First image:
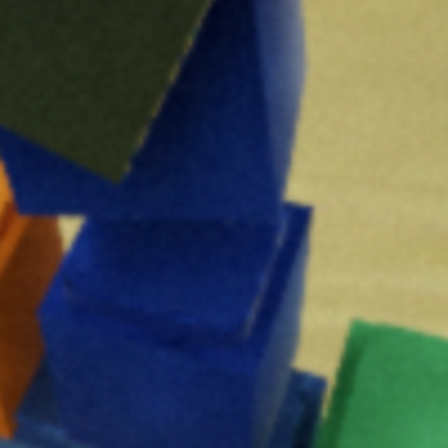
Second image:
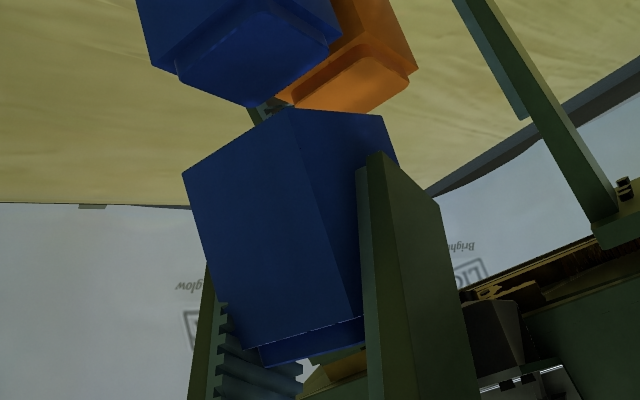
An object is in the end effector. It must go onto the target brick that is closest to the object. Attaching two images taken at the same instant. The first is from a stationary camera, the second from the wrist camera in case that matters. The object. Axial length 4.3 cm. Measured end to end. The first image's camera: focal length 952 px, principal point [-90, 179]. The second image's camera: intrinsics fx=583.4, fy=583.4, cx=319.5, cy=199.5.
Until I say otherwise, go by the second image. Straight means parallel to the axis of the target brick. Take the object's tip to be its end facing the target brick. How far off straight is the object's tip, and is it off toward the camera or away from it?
11°, toward the camera
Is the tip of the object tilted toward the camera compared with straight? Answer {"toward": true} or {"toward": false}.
{"toward": true}
